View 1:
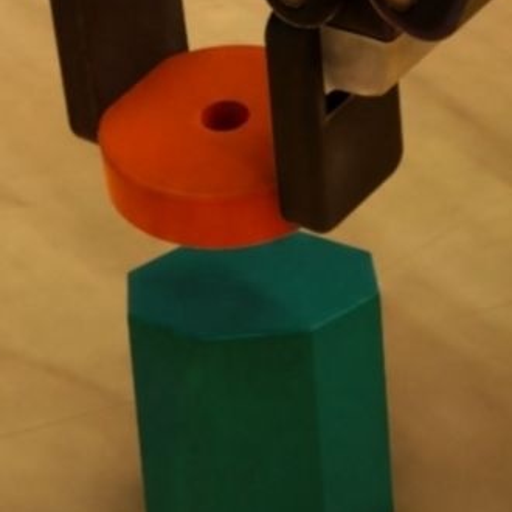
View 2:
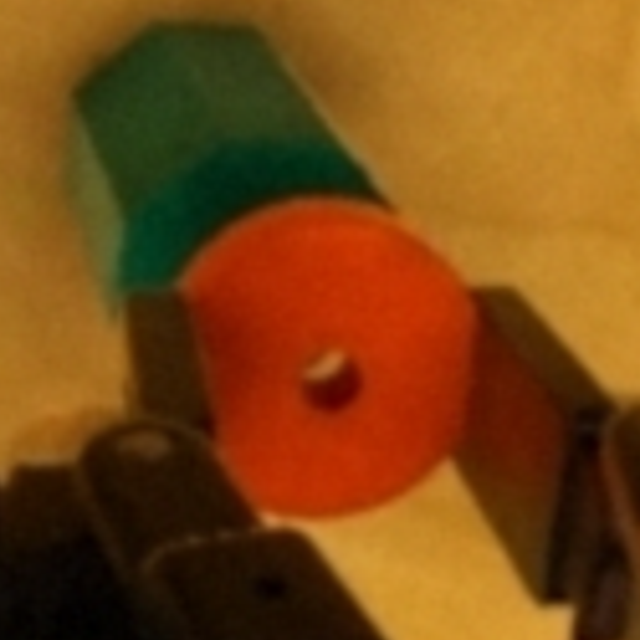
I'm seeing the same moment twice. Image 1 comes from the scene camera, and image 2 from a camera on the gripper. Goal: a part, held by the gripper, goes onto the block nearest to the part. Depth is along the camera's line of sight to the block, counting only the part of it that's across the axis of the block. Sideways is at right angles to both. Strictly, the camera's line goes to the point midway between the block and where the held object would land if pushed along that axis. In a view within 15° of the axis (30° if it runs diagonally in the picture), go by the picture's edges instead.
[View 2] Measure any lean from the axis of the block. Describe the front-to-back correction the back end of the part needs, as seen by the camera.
Leaning away from the camera

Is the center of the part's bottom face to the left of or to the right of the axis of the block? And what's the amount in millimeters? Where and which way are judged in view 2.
right, 1.9 mm
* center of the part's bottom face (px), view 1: (230,171)
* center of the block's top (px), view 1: (251,281)
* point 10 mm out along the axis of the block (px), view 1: (247,219)
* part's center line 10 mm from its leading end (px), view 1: (223,117)
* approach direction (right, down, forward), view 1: [0.09, 0.92, 0.38]
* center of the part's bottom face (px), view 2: (314,346)
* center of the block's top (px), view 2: (257,272)
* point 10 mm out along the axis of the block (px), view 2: (280,315)
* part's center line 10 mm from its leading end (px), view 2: (331,379)
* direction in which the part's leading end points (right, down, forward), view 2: [-0.03, -0.33, 0.94]
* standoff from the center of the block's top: 17.6 mm
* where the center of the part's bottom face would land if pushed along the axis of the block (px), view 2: (271,266)
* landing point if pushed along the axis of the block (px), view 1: (239,280)

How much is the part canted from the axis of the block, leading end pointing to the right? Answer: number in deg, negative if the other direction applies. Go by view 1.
+2
